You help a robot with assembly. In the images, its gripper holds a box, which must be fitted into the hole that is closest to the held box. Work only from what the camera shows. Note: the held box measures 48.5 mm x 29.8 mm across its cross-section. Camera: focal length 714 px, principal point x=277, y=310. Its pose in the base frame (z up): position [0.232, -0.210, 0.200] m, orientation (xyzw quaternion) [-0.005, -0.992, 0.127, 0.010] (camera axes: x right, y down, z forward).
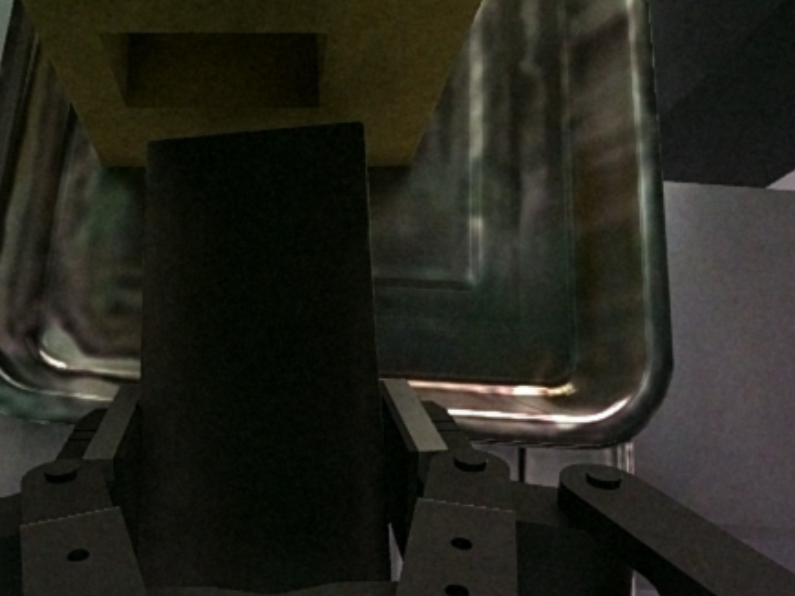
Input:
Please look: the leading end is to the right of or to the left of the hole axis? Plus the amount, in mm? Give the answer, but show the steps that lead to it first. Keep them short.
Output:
Leading end at x=264, y=162, hole at x=218, y=73
Gap along the axis ≈ 20.1 mm
Pushed straight in, it lands at x=263, y=87
Its miss has a component of 44.6 px to the right
Scale that way ≈ 4.17 px/mm
Offset = 44.6 / 4.17 = 10.7 mm
So: 10.7 mm right
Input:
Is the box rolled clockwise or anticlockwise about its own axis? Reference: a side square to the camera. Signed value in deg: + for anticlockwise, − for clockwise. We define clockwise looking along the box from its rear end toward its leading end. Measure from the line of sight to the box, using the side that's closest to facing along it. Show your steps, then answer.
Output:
Across its leading end, its midline runs from x=164, y=172 to x=366, y=153
Square to the camera, that would run from x=161, y=164 to x=366, y=161
So it's rolled about 8° anticlockwise
So: 8
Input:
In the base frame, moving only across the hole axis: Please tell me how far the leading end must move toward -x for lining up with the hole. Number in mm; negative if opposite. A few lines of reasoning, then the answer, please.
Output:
Move to the right ≈ -10.7 mm, along [-1.00, 0.00, -0.03]
Move away from the viewer ≈ -5.6 mm, along [0.03, 0.00, -1.00]
x: -10.7 × -1.0 + -5.6 × 0.03 = 10.5 mm
So: -10.5
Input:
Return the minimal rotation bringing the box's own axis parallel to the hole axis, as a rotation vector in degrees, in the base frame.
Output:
[-5, 0, -1]
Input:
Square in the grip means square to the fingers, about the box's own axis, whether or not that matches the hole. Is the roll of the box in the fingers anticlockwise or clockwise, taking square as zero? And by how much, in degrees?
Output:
9 degrees anticlockwise
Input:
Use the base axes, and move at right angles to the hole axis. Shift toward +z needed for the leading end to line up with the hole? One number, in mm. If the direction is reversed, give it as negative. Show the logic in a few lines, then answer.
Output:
Move to the right ≈ -10.7 mm, along [-1.00, 0.00, -0.03]
Move away from the viewer ≈ -5.6 mm, along [0.03, 0.00, -1.00]
z: -10.7 × -0.03 + -5.6 × -1.0 = 5.9 mm
So: 5.9
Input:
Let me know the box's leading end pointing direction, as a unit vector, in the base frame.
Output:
[0.01, -1.00, -0.08]
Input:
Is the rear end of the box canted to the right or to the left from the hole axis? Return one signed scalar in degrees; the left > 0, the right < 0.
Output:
0
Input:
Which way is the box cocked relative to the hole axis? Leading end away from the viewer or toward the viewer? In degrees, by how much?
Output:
5 degrees away
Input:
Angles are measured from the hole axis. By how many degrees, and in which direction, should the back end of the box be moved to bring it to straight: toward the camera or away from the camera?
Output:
5°, away from the camera
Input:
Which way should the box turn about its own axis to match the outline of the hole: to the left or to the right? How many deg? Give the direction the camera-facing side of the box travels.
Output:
9 degrees right
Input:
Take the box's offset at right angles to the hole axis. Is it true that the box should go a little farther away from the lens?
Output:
No
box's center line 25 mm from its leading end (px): x=266, y=260
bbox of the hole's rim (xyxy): [98, 32, 329, 108]
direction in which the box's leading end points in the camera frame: [-0.02, -0.94, 0.33]
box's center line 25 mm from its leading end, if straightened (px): x=265, y=263
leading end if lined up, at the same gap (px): x=218, y=151
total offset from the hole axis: 12.1 mm
